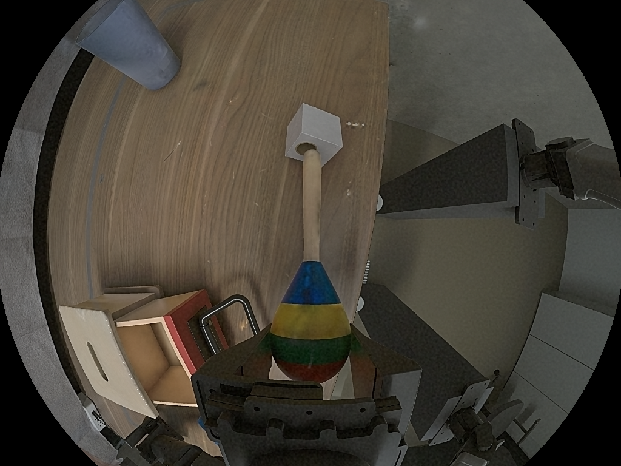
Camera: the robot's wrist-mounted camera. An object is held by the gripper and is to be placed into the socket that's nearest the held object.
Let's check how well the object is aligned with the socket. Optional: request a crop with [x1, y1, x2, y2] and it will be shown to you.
[260, 120, 360, 220]
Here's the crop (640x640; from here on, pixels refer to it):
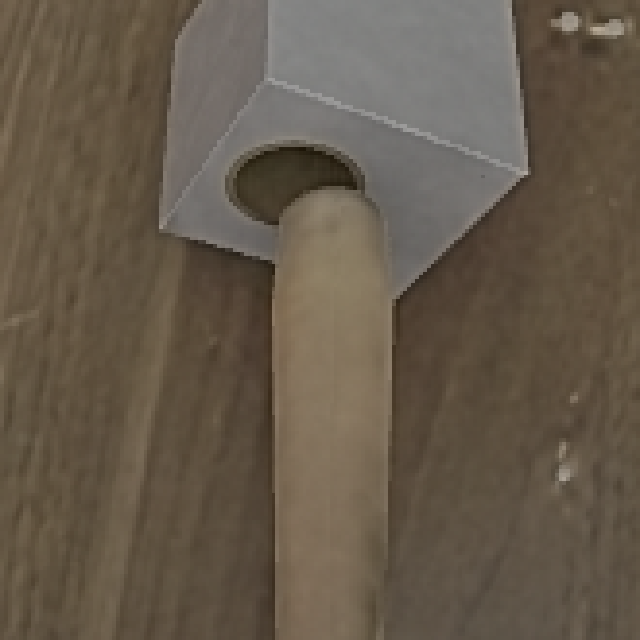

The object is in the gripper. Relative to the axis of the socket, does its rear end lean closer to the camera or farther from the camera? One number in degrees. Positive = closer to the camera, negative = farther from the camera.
-0.8

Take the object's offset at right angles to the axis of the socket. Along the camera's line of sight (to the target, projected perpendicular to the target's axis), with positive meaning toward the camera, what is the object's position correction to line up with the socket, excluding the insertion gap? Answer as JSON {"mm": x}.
{"mm": 3.5}

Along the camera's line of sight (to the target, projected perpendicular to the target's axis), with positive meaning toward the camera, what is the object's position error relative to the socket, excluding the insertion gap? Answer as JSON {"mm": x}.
{"mm": -3.5}

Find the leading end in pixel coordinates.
(333, 209)

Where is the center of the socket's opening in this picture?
(294, 186)

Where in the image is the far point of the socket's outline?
(295, 222)

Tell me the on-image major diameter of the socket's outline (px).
122 px

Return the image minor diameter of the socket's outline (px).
75 px

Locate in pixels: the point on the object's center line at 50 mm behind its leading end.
(331, 521)

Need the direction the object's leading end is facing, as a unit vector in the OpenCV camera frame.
[0.01, -0.96, 0.28]

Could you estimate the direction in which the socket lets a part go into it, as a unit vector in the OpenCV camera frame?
[0.00, -0.96, 0.29]

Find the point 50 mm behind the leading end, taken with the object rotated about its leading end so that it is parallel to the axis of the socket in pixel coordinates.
(333, 519)

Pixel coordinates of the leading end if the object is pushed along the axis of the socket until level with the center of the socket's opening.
(333, 201)
